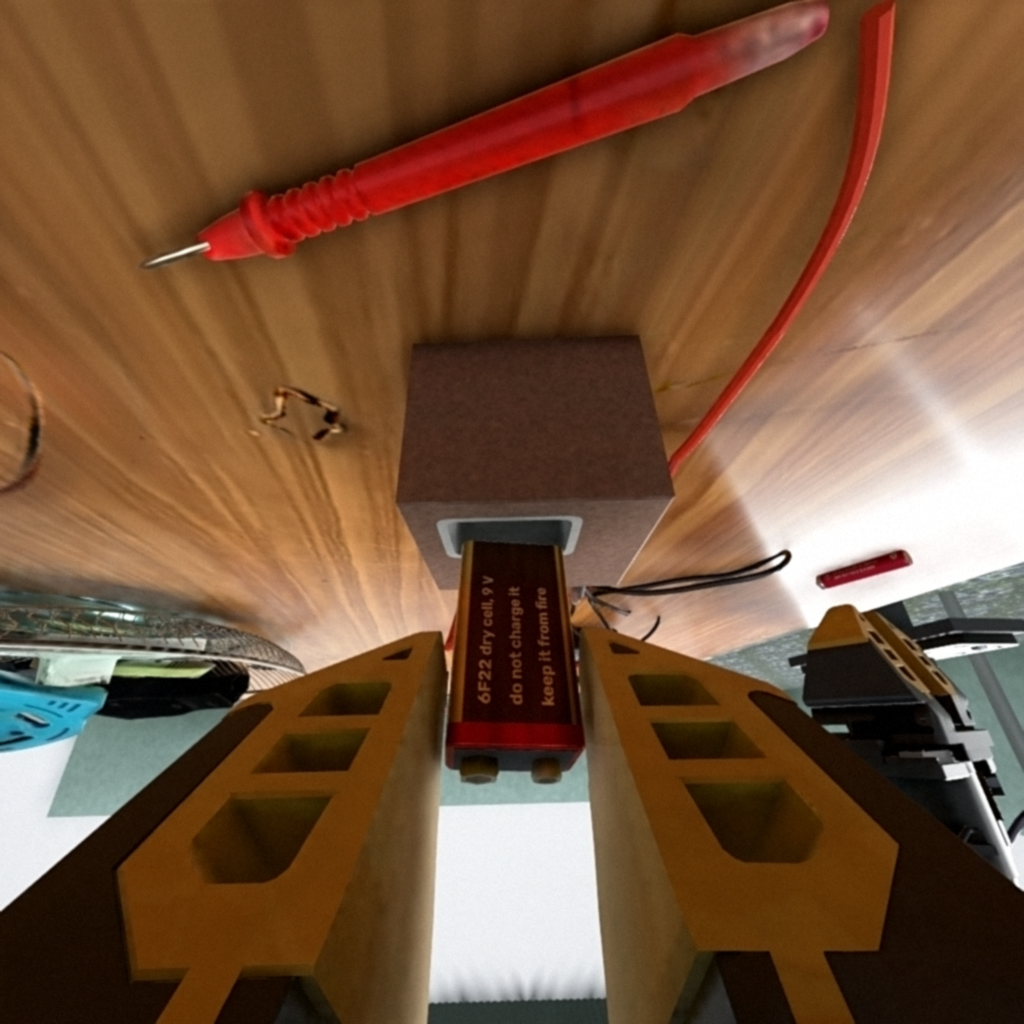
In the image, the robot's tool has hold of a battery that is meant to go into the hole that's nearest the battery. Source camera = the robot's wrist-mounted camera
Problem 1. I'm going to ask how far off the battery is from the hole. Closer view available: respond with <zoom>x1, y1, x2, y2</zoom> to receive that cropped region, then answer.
<zoom>310, 440, 720, 850</zoom>
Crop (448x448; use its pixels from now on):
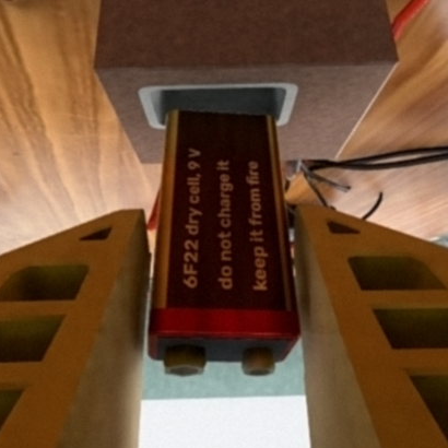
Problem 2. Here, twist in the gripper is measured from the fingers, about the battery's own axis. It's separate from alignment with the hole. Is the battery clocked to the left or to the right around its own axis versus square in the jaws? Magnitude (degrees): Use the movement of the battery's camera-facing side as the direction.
Right, 6.7°
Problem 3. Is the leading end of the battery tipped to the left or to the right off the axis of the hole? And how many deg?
Right, 0.7°
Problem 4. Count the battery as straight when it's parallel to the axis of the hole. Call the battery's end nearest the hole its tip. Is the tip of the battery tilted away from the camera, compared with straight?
Yes
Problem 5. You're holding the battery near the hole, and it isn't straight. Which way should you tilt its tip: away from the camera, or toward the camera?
toward
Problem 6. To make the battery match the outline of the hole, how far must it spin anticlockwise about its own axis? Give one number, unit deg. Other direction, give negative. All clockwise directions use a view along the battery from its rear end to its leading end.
6.5
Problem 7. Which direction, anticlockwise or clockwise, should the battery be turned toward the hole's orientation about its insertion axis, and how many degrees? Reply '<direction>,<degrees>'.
anticlockwise,6.5
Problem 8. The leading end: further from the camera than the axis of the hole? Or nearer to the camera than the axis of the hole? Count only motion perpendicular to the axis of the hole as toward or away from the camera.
Further
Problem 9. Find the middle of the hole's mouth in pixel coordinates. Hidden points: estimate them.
(218, 108)
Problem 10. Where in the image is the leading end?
(219, 132)
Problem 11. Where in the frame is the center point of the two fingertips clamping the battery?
(220, 222)
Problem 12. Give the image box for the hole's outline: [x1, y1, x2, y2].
[147, 86, 288, 126]
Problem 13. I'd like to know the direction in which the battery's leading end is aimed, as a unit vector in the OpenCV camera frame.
[-0.01, -0.72, 0.70]
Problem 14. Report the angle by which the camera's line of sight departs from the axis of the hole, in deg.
66.0°
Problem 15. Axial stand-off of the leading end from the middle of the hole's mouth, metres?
0.003 m
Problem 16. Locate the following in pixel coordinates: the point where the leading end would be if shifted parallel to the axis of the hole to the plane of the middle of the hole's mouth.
(218, 118)
